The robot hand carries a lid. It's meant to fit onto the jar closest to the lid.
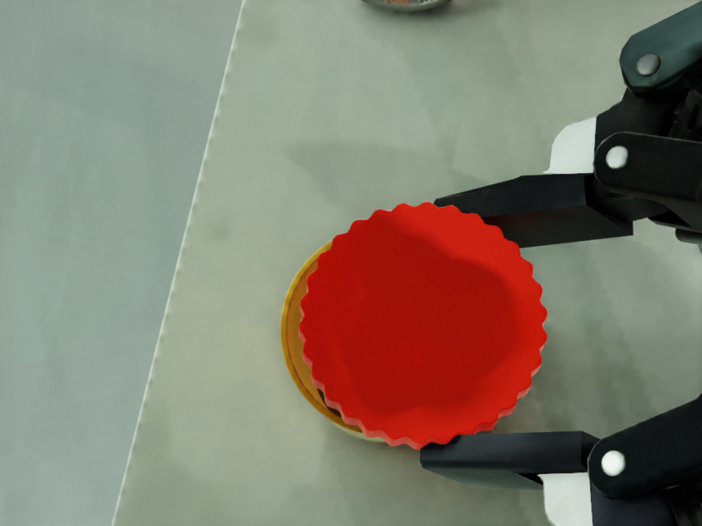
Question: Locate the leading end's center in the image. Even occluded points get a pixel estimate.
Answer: [421, 328]

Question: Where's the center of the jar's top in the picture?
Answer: [387, 328]

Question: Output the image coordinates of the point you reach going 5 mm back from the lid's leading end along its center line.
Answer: [422, 322]

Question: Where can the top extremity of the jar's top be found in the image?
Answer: [386, 223]

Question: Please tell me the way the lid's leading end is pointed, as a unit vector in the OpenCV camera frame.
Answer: [0.00, 0.28, 0.96]

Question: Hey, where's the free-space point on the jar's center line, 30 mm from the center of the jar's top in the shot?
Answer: [390, 300]

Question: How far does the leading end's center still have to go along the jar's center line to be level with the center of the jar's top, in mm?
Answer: Unclear when looking along the axis: roughly 3 to 40 mm. A side view would settle it.

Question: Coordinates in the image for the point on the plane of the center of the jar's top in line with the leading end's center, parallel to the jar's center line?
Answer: [419, 336]

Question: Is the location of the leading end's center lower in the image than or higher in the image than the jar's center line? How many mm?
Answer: 1.6 mm lower

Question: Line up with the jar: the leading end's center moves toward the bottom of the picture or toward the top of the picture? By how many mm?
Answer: 1.6 mm up

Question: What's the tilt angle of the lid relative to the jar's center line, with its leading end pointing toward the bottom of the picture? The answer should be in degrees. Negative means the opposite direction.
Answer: 3
